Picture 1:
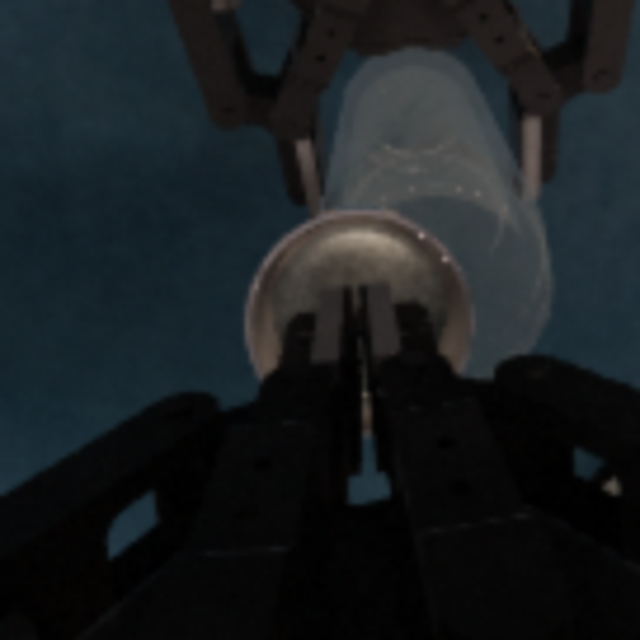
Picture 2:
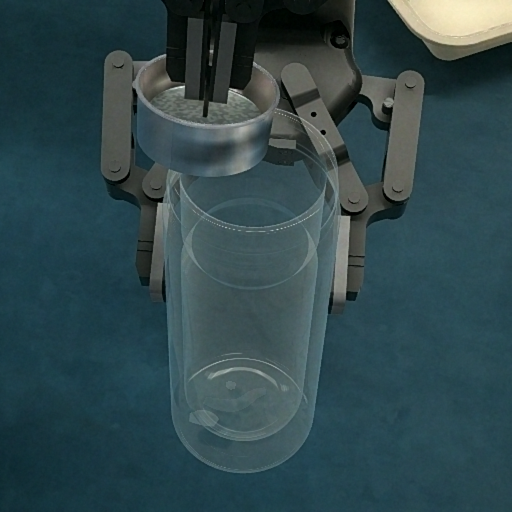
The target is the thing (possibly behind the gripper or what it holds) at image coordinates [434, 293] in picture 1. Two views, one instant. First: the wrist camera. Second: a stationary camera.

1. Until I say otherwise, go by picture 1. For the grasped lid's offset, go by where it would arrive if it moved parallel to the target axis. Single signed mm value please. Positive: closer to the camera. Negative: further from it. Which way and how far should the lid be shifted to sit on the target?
-3
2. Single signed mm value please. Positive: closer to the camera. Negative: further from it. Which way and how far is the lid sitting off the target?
3
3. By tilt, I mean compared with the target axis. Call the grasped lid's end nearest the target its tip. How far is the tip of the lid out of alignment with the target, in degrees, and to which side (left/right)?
2 degrees, left
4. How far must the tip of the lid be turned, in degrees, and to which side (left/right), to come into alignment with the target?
2 degrees, right
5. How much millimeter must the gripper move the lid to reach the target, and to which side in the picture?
19 mm to the right
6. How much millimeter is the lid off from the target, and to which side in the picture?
19 mm to the left
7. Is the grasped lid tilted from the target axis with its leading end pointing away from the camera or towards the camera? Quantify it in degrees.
15° away
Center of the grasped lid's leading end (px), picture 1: (359, 300)
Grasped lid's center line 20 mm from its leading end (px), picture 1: (359, 321)
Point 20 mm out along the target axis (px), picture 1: (439, 333)
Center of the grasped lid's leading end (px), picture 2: (202, 138)
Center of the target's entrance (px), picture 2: (253, 167)
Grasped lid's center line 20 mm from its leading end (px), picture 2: (207, 91)
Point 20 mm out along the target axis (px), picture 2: (255, 130)
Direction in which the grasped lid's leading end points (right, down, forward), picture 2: [-0.11, 0.77, 0.62]
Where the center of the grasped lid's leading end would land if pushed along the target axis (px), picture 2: (202, 154)
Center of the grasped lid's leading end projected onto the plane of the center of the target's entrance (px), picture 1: (360, 284)
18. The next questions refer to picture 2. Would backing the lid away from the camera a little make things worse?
Yes
